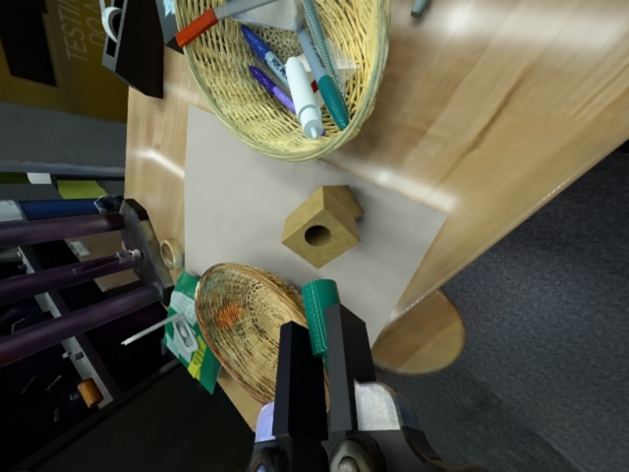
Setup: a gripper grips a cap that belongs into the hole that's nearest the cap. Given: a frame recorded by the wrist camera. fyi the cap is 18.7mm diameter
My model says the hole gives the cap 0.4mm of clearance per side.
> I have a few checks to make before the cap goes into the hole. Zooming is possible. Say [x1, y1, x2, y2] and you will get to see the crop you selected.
[240, 180, 400, 340]
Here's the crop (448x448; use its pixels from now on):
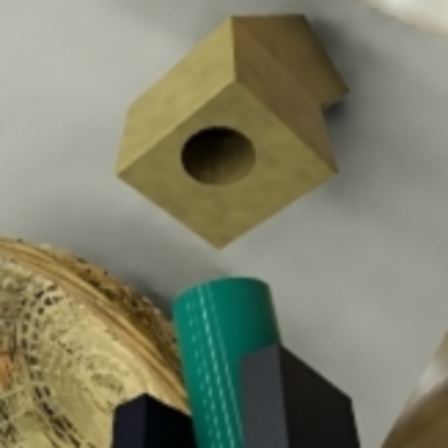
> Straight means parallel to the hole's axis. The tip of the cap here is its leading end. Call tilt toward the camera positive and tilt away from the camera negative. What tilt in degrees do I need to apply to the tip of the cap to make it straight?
-14°
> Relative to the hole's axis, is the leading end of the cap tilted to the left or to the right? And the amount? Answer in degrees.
left, 10 deg
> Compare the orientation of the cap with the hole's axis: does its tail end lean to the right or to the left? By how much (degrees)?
right, 10 deg
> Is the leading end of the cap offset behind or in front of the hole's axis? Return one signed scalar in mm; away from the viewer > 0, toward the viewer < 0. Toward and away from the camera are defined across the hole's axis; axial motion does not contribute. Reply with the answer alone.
-5.2
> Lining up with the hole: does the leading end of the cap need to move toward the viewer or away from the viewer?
away
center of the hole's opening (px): (218, 157)
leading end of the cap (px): (221, 300)
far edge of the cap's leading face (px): (220, 321)
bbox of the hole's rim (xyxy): [180, 126, 255, 185]
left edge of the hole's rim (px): (180, 158)
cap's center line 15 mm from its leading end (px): (238, 382)
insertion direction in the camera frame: [0.00, -0.62, 0.79]
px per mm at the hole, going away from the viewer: 3.0
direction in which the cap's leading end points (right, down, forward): [-0.17, -0.77, 0.61]
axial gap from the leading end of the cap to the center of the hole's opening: 49.9 mm
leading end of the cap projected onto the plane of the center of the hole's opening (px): (219, 141)
